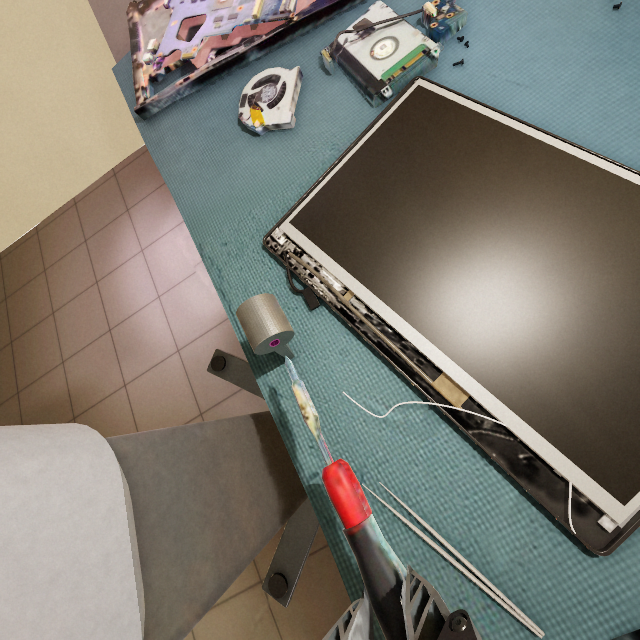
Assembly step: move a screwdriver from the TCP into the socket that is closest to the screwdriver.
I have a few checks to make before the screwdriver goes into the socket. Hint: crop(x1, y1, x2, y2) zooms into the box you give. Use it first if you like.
crop(230, 310, 330, 410)
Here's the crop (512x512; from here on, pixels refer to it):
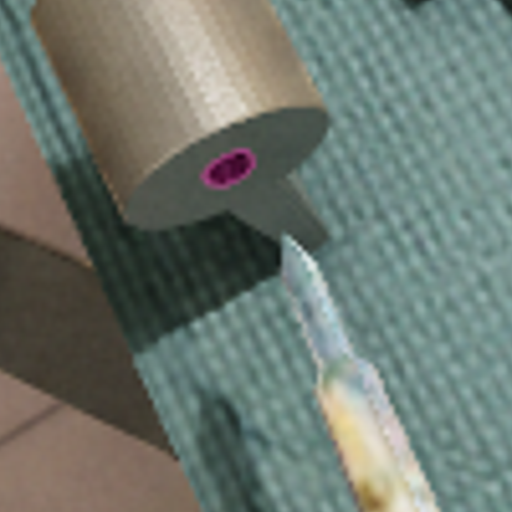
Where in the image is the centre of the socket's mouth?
(230, 169)
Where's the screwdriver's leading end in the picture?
(283, 237)
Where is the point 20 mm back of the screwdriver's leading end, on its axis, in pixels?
(348, 366)
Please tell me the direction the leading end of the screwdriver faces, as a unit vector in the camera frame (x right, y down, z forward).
[-0.47, -0.78, 0.42]
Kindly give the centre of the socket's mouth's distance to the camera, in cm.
19.7 cm
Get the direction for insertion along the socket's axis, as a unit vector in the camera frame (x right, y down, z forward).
[-0.48, -0.81, 0.34]
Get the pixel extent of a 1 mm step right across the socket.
7.6
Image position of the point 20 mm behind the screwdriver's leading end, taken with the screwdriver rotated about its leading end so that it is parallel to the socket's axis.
(351, 368)
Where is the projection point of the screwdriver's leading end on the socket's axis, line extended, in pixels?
(264, 237)
